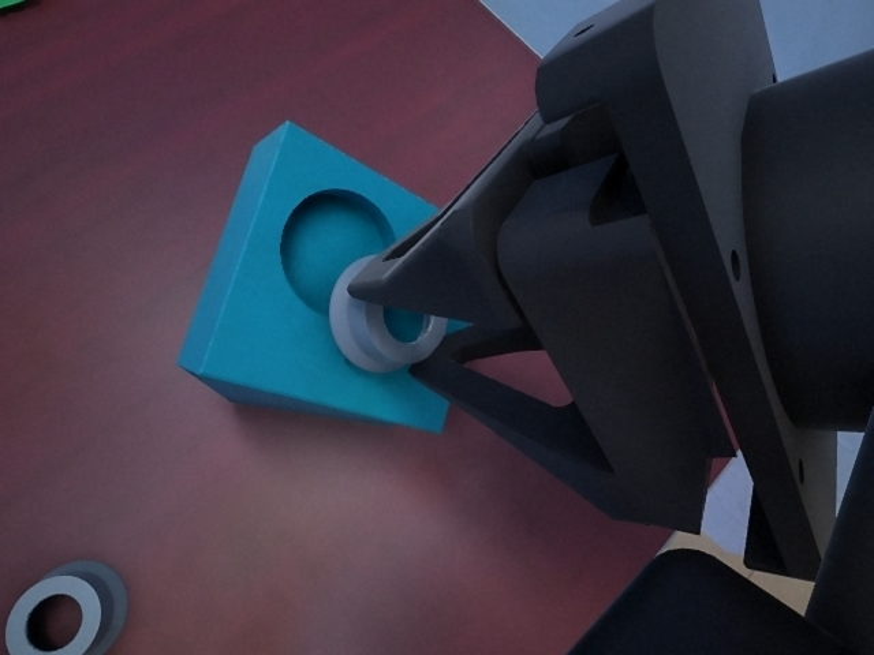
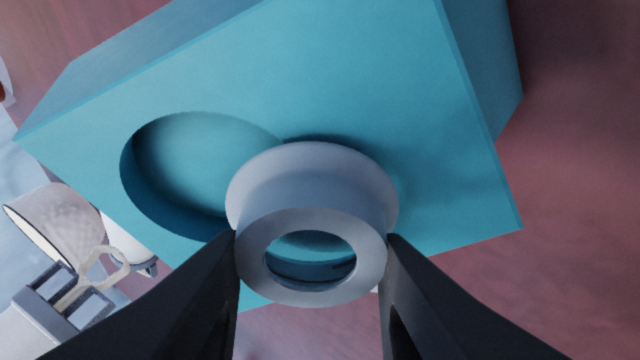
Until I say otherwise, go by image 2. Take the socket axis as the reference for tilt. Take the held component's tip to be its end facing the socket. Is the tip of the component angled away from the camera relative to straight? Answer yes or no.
yes

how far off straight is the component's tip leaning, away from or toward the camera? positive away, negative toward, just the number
+3.0°

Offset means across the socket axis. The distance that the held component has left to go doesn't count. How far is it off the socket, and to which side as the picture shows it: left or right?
22.1 mm to the right

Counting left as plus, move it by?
22.1 mm
